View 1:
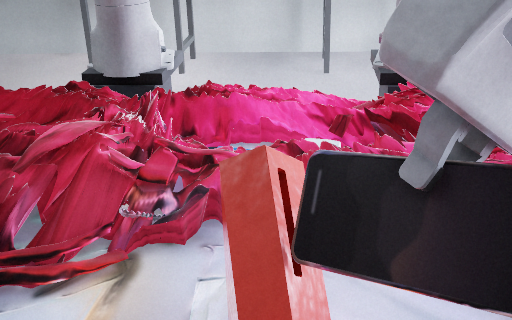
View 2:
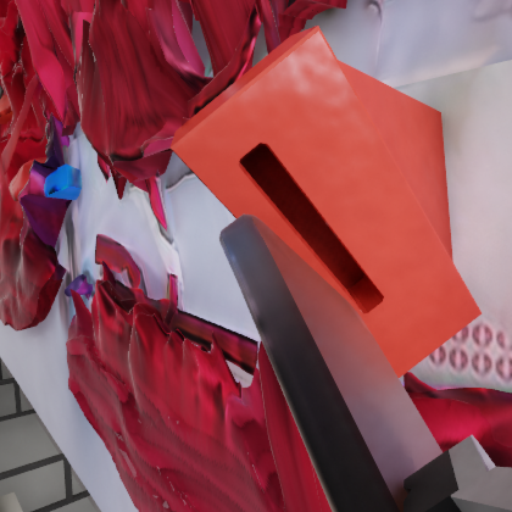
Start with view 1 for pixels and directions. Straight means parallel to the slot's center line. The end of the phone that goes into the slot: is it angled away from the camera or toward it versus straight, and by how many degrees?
Away from the camera, 11.4°
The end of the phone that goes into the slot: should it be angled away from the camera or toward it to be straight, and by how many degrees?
Toward the camera, 11.4°
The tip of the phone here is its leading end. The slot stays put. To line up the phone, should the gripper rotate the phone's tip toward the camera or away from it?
Rotate the tip 11.4° toward the camera.
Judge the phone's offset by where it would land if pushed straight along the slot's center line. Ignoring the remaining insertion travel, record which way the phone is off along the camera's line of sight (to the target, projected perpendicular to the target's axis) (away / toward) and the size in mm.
Toward, 10.8 mm
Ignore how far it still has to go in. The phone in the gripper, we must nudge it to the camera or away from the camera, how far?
Away from the camera, 10.8 mm.
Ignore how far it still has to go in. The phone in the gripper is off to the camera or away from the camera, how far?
To the camera, 10.8 mm.
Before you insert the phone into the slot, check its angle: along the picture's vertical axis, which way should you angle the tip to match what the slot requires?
Down
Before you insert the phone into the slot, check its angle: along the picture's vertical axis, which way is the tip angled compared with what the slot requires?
Up
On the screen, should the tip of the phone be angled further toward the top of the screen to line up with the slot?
No
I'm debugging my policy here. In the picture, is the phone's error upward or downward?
Upward
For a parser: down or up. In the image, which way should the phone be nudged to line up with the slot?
down
